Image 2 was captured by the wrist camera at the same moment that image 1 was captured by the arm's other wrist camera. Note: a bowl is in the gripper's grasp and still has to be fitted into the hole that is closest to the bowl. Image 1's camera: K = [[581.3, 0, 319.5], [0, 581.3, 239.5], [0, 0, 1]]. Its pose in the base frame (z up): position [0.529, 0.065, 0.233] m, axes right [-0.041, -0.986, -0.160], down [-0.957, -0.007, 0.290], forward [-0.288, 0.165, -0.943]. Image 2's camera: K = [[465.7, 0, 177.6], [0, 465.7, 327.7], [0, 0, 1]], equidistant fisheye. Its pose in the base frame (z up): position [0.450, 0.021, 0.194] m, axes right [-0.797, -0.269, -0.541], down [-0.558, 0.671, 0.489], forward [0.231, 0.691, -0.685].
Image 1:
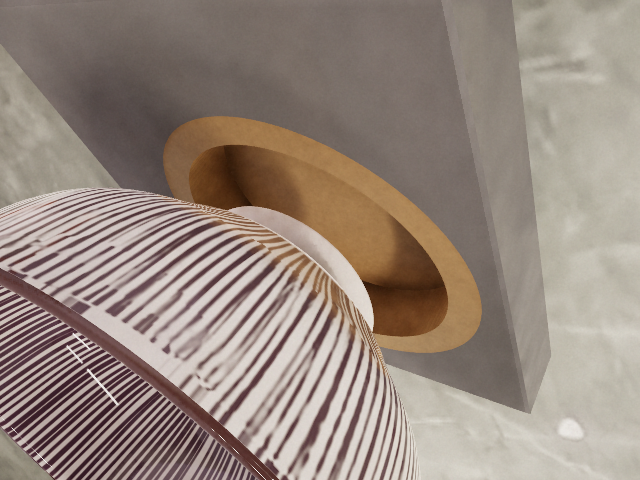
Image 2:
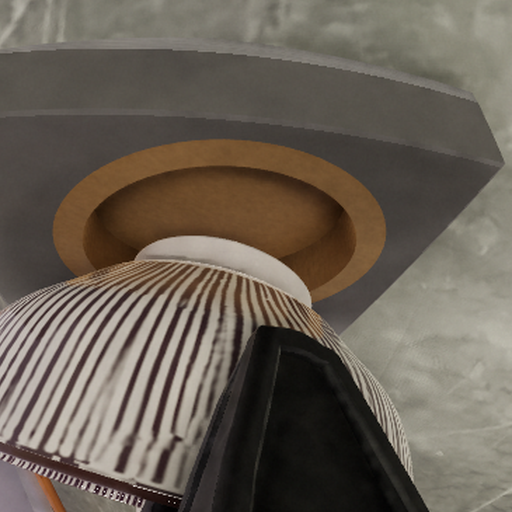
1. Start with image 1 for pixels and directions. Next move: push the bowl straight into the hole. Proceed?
Not yet. Swing the bowl's back end 6.2° right and 12.5° away from the camera, pivoting on its leading end. Then guide it straight in.
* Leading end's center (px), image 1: [288, 284]
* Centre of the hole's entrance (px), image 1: [310, 252]
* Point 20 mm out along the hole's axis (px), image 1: [271, 314]
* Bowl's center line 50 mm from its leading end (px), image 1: [156, 442]
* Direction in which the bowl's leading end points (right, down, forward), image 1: [0.50, -0.60, 0.62]
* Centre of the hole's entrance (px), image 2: [219, 254]
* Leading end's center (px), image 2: [221, 290]
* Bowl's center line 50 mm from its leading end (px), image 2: [171, 472]
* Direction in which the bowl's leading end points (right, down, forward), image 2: [0.27, -0.88, 0.39]
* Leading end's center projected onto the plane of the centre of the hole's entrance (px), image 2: [221, 256]
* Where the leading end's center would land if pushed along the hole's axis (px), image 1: [308, 253]
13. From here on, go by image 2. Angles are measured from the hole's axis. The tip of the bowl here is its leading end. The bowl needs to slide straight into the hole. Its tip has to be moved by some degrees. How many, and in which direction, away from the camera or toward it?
4.6 degrees, toward the camera.
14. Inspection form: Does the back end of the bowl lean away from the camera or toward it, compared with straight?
The back end leans 4.6° toward the camera.
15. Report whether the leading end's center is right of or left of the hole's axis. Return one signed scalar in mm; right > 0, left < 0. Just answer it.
0
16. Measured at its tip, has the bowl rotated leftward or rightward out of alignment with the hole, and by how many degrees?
Rightward, 13.2°
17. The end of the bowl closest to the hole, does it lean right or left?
It leans right.
